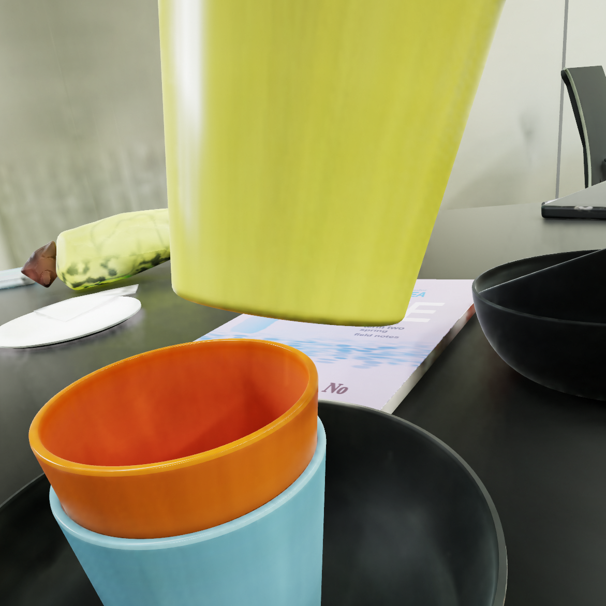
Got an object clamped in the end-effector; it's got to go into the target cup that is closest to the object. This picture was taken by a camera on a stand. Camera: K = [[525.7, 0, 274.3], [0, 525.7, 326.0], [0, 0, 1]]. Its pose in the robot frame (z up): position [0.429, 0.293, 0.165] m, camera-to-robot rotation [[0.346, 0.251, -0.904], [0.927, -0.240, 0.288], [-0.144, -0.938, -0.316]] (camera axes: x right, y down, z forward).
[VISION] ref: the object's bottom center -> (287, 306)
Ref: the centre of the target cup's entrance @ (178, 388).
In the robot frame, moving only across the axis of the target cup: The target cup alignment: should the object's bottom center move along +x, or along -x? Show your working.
Move right ≈ -31.4 mm, along [0.21, 0.98, 0.00]
Move farther from the camera ≈ 16.3 mm, along [-0.98, 0.21, 0.00]
x: -31.4 × 0.21 + 16.3 × -0.98 = -22.6 mm
Answer: -x
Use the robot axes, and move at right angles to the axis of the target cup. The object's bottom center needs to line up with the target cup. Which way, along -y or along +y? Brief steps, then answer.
Move right ≈ -31.4 mm, along [0.21, 0.98, 0.00]
Move farther from the camera ≈ 16.3 mm, along [-0.98, 0.21, 0.00]
y: -31.4 × 0.98 + 16.3 × 0.21 = -27.3 mm
Answer: -y
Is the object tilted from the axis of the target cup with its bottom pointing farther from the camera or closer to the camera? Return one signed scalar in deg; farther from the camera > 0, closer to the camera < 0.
-8
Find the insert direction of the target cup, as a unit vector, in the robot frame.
[0.00, 0.00, -1.00]
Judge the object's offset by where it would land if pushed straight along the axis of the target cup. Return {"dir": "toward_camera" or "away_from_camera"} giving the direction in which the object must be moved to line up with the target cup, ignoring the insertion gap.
{"dir": "away_from_camera"}
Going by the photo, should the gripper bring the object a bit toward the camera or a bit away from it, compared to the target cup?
A bit away from the camera, 16.3 mm.
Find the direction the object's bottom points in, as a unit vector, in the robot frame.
[0.07, -0.31, -0.95]
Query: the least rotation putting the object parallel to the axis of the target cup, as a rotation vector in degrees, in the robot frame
[18, 4, 0]
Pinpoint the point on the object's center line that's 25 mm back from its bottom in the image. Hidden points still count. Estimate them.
(301, 200)
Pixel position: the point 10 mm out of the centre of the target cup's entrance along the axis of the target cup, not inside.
(170, 355)
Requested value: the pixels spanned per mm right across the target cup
3.7
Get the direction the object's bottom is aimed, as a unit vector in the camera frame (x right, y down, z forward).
[-0.13, 0.98, 0.15]
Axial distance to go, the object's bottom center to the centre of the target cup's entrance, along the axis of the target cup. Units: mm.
22.6 mm
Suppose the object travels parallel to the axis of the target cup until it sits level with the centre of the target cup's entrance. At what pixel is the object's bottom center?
(299, 390)
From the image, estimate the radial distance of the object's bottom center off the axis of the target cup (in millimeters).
35.4
